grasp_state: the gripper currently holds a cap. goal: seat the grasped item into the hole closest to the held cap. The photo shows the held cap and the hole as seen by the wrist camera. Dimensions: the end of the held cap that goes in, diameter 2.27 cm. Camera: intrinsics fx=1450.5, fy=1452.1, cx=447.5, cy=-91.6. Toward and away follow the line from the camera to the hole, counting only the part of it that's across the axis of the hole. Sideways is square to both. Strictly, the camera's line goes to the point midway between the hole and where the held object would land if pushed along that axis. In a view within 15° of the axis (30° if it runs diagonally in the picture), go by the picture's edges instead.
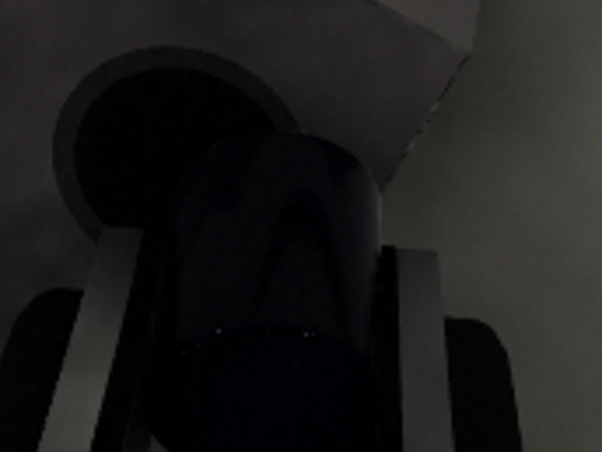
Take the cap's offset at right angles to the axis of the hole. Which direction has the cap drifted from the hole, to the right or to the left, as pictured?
It has drifted to the right.

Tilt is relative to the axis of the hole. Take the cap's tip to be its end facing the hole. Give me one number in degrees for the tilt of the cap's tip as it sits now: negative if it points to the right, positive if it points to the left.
+14°

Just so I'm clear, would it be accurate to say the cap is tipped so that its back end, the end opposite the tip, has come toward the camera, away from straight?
No

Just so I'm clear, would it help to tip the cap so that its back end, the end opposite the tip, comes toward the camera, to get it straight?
Yes

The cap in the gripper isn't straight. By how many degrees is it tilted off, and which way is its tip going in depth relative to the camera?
11°, tip toward the camera
